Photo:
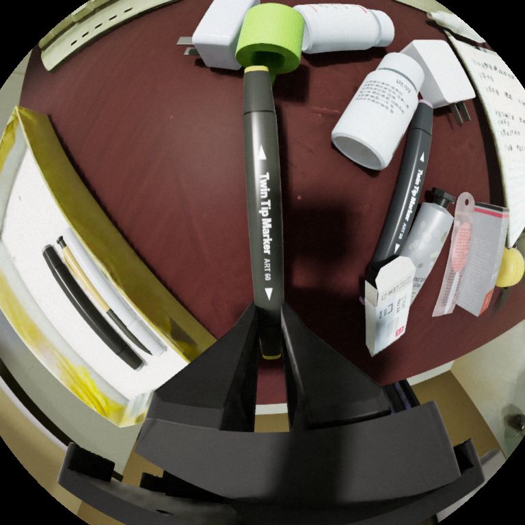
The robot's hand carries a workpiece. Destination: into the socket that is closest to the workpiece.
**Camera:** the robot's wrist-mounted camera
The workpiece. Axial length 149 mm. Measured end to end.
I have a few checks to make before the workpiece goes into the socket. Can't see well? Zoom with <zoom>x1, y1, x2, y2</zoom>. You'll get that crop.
<zoom>200, 20, 330, 150</zoom>
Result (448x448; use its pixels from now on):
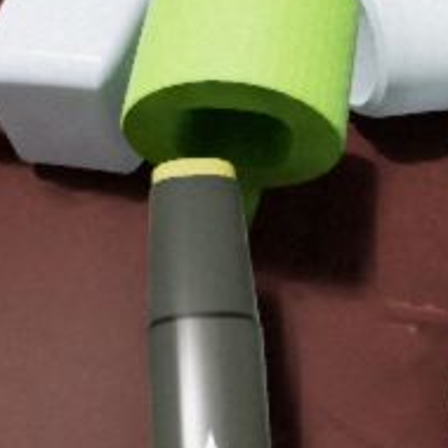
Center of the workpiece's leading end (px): x=193, y=175
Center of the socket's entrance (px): x=231, y=139
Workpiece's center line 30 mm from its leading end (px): x=205, y=366
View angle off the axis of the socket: 57°
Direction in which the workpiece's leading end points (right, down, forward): [-0.06, -0.95, -0.32]
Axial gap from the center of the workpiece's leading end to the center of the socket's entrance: 4.8 mm
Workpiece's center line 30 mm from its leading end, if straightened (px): x=162, y=367
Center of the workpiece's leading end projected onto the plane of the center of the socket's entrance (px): x=198, y=149
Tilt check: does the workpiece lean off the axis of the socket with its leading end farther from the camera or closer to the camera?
Farther
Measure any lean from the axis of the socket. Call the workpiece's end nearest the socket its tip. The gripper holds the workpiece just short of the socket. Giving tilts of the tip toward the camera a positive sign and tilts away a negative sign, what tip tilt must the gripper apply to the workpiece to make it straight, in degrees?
+2°
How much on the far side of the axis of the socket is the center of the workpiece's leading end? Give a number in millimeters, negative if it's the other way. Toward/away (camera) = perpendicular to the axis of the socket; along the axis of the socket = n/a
+4.0
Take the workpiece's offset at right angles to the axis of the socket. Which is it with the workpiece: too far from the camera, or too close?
Too far from the camera, 4.0 mm.
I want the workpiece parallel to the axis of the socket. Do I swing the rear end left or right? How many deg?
Left, 10°
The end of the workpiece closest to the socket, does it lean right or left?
It leans left.
